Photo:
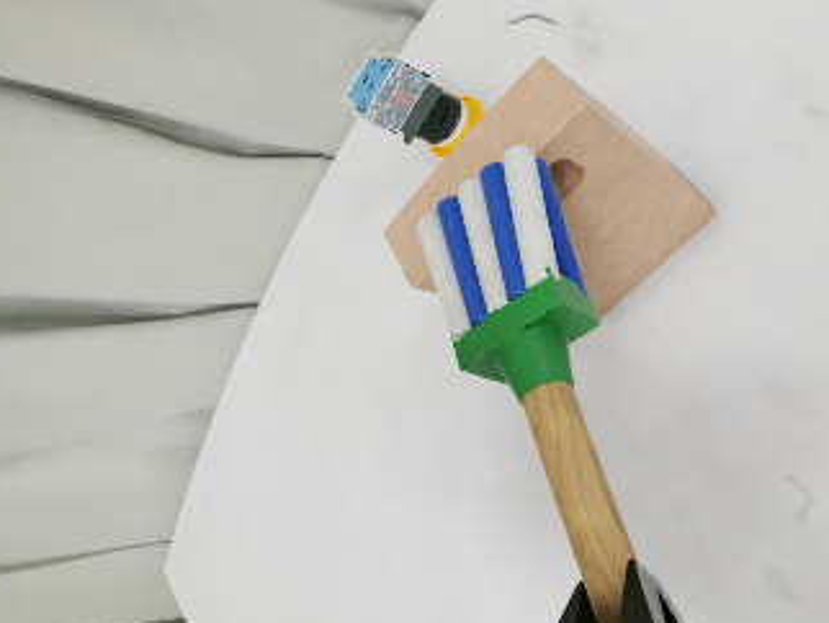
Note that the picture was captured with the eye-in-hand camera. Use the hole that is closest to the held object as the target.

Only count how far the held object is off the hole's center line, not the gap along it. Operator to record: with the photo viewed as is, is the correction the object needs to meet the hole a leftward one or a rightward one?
Rightward
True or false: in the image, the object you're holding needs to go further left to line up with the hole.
False
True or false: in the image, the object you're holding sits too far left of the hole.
True
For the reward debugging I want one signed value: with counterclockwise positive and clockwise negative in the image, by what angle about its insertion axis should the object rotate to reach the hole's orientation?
4°
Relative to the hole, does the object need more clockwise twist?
No.
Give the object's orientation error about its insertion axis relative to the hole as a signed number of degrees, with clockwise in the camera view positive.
4°
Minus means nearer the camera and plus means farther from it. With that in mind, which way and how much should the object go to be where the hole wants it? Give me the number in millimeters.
+35.0 mm
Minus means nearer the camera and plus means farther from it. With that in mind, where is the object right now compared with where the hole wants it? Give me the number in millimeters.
-35.0 mm
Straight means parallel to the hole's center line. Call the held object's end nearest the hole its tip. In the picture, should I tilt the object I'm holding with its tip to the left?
Yes
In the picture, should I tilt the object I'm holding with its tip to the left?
Yes
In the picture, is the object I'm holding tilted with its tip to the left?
No
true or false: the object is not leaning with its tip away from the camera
false
